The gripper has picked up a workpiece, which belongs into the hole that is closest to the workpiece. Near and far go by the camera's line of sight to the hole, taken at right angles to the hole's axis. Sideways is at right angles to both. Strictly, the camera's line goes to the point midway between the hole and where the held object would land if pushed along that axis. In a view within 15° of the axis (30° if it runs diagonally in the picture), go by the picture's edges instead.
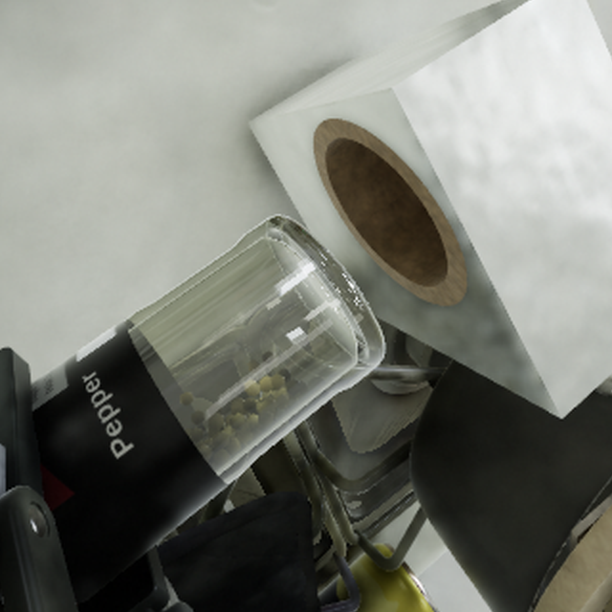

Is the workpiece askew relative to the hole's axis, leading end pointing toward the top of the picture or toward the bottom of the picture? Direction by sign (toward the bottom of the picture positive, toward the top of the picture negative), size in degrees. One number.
-1

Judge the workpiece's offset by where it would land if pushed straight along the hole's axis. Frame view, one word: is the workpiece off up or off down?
down

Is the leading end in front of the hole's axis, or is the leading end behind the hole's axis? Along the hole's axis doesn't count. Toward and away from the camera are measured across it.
In front

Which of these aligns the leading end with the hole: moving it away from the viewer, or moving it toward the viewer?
Away

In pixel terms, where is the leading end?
(330, 281)

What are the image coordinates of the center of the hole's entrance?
(380, 213)

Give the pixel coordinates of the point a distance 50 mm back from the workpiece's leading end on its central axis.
(156, 411)

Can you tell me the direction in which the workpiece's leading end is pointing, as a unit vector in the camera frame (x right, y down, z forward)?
[0.81, -0.54, 0.24]

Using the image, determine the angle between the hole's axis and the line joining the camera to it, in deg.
69 degrees

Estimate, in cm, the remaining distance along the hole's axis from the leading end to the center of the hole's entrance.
2.33 cm

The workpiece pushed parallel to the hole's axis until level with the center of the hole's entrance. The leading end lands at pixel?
(402, 229)

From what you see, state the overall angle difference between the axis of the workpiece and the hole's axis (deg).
1 degree

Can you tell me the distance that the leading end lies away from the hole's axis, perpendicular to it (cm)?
0.84 cm
